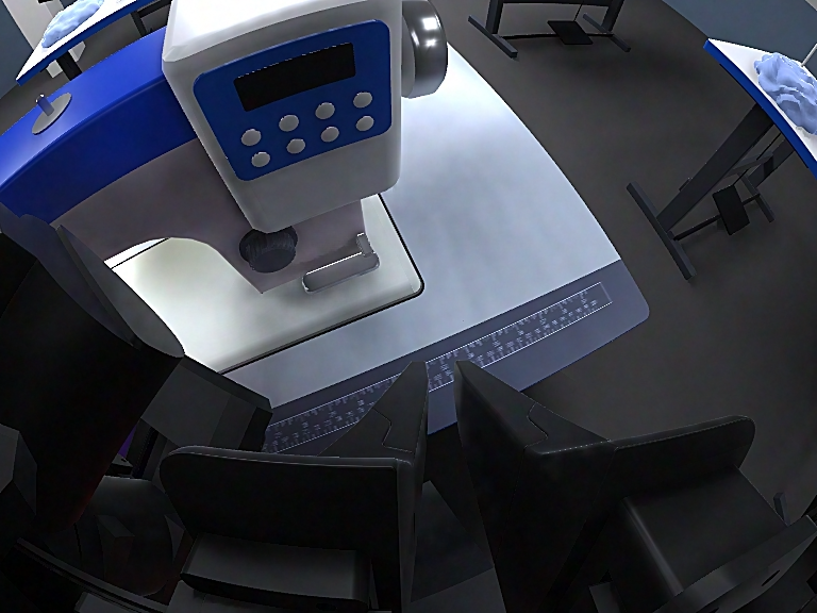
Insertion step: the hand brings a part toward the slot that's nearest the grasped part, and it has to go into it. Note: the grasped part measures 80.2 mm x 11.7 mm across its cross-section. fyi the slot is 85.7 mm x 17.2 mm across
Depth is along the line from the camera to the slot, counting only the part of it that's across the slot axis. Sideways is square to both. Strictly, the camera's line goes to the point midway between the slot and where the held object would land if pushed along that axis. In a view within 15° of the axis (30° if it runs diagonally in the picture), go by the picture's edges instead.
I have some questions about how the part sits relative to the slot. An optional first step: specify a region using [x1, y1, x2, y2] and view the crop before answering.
[40, 370, 210, 540]
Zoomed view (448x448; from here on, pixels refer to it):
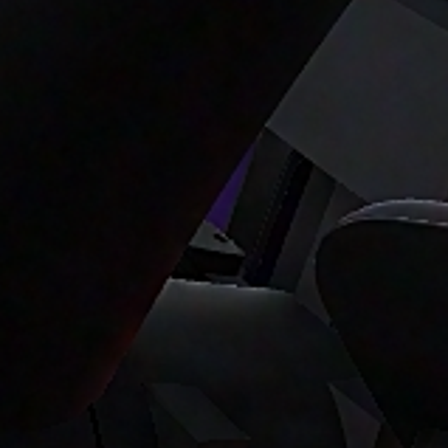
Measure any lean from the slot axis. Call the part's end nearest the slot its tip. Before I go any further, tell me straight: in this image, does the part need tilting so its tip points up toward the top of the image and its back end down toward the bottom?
Yes
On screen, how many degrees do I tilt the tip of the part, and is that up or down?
2°, up
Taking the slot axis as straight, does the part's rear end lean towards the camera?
no
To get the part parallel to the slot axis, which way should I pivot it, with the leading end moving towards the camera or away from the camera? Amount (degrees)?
3° away
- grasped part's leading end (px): [261, 245]
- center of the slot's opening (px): [237, 256]
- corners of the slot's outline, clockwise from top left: [267, 118], [304, 125], [216, 378], [179, 384]
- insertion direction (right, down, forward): [-0.93, -0.35, 0.11]
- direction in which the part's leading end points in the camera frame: [-0.93, -0.37, 0.05]
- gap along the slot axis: 2.7 mm
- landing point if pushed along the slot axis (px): [255, 240]
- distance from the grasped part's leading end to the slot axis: 7.8 mm
